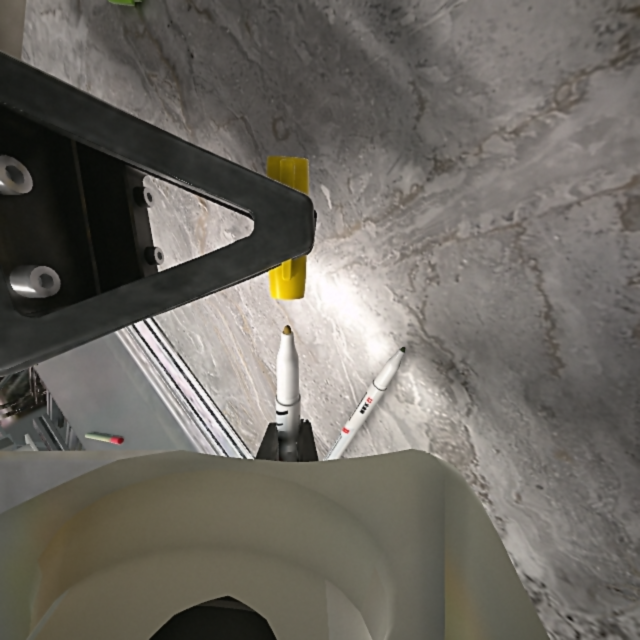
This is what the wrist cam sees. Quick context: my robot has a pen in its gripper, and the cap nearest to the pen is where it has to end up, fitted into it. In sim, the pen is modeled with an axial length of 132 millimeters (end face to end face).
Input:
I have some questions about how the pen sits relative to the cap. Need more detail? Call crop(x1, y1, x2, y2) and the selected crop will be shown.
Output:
crop(200, 240, 340, 380)
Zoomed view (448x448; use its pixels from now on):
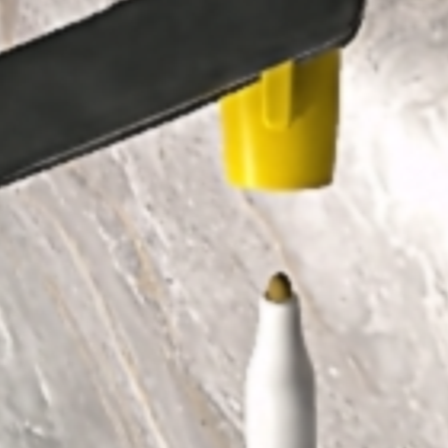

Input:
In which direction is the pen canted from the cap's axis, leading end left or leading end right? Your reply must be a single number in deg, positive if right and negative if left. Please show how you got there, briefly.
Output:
Leading end at [279, 273]
20 mm back along its center line: [281, 423]
If it were straight, that would be at [279, 444]
The difference has a component of 1.7 px right
At about 8.79 px/mm, that's 1.7 / 8.79 = 0.2 mm
Its tail end leans asin(0.2 / 20) = 1° that way, so its leading end points left
Answer: -1

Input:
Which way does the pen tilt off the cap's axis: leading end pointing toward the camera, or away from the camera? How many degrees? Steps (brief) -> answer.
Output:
Leading end at [279, 273]
20 mm back along its center line: [281, 423]
If it were straight, that would be at [279, 444]
The difference has a component of 17.4 px away from the camera
At about 4.11 px/mm, that's 17.4 / 4.11 = 4.2 mm
Its tail end leans asin(4.2 / 20) = 12° that way, so its leading end points toward the camera
Answer: toward, 12 deg

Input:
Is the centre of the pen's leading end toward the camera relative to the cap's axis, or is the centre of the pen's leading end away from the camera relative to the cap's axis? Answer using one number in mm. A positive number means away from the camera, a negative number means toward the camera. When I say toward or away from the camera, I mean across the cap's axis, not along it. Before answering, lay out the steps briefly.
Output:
Leading end at [279, 273], cap at [280, 181]
Gap along the axis ≈ 9.8 mm
Pushed straight in, it lands at [280, 181]
Its miss has a component of 0.1 px away from the camera
Scale that way ≈ 1.7 px/mm
Offset = 0.1 / 1.7 = 0.1 mm
Answer: 0.1
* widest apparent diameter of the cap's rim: 94 px
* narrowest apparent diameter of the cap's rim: 16 px
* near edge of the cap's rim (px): [280, 190]
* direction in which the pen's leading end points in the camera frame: [0.05, -0.89, -0.46]
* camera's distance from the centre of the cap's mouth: 8.4 cm
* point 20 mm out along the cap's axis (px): [280, 362]
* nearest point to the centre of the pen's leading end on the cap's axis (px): [280, 273]
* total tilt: 12 deg
